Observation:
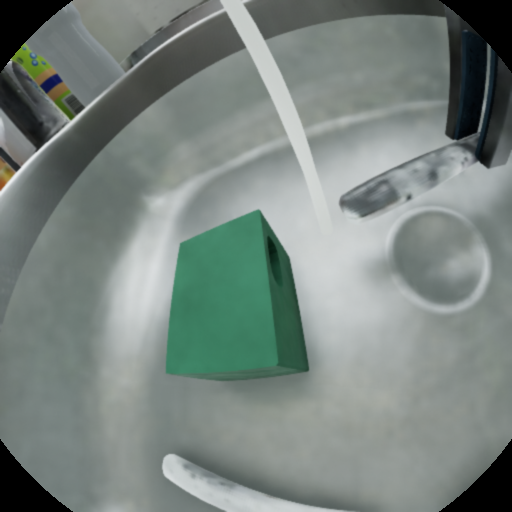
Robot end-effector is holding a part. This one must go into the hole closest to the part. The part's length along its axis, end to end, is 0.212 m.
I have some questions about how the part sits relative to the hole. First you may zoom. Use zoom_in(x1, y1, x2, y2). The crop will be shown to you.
zoom_in(160, 80, 450, 370)
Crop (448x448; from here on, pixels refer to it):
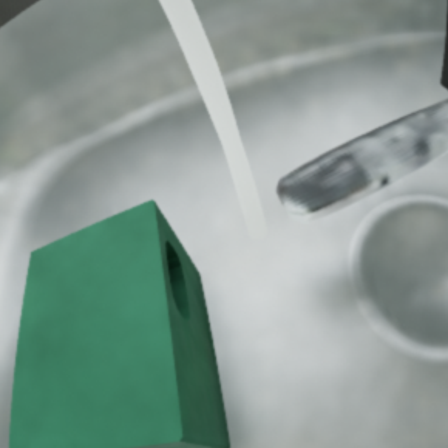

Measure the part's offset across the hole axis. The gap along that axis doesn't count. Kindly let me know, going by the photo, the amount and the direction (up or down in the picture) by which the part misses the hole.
Up, 9.0 mm

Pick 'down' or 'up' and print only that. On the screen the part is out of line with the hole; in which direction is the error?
up

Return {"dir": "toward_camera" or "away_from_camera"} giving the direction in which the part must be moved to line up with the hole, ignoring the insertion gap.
{"dir": "toward_camera"}

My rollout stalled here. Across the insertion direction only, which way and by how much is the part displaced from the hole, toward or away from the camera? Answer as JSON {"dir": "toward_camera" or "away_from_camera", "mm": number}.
{"dir": "away_from_camera", "mm": 7.6}

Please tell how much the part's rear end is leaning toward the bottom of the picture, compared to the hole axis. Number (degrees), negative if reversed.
-6.8

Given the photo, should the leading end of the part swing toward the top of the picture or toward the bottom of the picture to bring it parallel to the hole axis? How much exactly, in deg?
6.8° up

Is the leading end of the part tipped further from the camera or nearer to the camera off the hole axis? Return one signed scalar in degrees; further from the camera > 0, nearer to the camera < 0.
1.7

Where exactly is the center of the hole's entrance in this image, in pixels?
[177, 279]

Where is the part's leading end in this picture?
[283, 204]

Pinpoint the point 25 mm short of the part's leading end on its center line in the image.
[364, 164]

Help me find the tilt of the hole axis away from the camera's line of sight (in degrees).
76.5

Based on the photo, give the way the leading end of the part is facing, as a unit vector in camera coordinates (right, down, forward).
[-0.85, 0.42, 0.33]

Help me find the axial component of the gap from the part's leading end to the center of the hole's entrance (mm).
30.7

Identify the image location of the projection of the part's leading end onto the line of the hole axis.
[299, 238]
